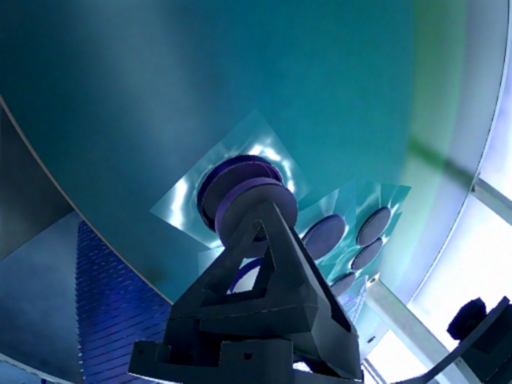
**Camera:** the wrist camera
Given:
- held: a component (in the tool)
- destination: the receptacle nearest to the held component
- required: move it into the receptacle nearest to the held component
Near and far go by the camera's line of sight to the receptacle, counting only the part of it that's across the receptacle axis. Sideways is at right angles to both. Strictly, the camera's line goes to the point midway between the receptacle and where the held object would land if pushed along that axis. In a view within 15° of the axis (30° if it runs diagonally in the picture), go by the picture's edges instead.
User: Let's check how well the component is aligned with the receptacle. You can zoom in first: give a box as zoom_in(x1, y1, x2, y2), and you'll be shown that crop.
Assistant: zoom_in(170, 120, 310, 260)
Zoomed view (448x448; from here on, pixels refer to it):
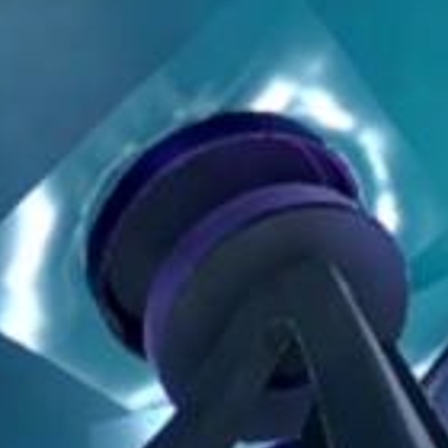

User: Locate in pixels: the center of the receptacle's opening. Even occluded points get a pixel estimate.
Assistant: (237, 260)

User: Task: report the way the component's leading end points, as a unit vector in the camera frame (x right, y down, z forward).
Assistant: [-0.42, -0.40, 0.82]

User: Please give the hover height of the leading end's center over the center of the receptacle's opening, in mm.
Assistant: 11.3 mm

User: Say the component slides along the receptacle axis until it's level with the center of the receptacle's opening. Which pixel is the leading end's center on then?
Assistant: (245, 274)

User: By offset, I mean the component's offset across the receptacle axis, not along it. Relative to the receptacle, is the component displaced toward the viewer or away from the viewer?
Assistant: Away from the viewer

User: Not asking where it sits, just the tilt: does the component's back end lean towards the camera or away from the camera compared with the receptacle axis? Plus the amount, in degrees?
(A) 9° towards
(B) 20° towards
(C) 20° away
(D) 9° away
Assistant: A

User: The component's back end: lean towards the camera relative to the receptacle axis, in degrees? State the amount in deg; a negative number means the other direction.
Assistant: 9
